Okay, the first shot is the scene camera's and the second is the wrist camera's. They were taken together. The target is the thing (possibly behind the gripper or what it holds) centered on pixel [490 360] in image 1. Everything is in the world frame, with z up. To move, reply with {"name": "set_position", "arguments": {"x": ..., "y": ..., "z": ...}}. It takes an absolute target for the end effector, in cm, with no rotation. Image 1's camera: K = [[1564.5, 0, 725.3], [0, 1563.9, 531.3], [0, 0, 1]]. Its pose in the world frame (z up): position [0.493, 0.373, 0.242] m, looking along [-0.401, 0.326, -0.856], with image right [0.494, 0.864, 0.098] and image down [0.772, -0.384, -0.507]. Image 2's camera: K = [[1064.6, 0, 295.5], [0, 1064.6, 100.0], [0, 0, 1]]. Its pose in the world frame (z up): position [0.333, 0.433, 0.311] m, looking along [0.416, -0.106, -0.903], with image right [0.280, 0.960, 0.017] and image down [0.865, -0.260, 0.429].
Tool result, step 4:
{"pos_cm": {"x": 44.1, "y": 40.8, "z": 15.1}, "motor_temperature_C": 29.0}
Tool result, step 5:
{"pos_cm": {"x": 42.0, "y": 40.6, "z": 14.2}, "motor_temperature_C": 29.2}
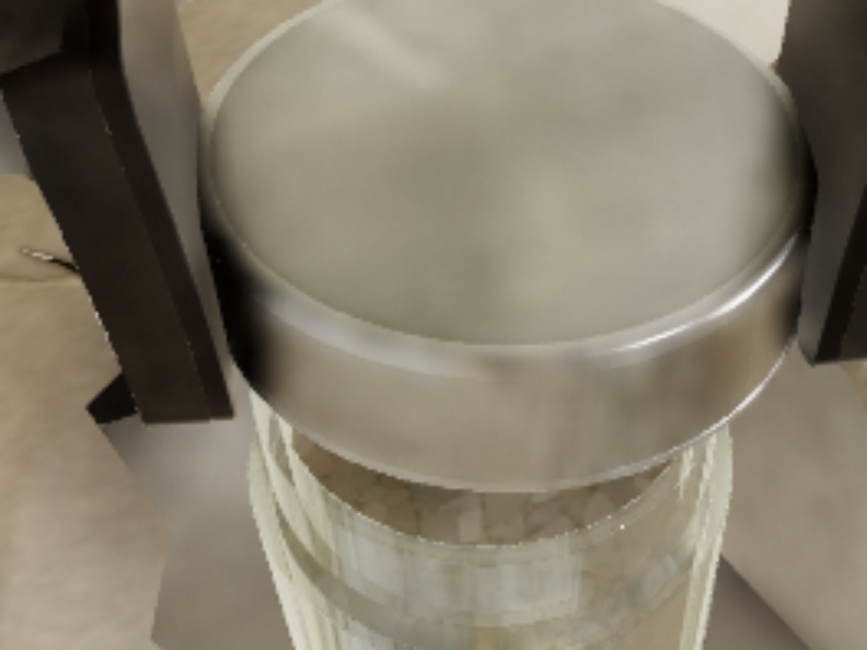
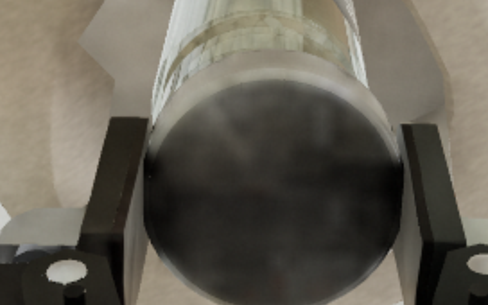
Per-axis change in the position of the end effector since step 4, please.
{"x": -2.1, "y": -0.2, "z": -0.9}
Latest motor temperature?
29.2 C
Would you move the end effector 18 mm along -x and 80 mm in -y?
{"name": "set_position", "arguments": {"x": 40.2, "y": 32.6, "z": 14.2}}
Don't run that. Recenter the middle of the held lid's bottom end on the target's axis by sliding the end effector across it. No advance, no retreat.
{"name": "set_position", "arguments": {"x": 42.0, "y": 40.4, "z": 14.2}}
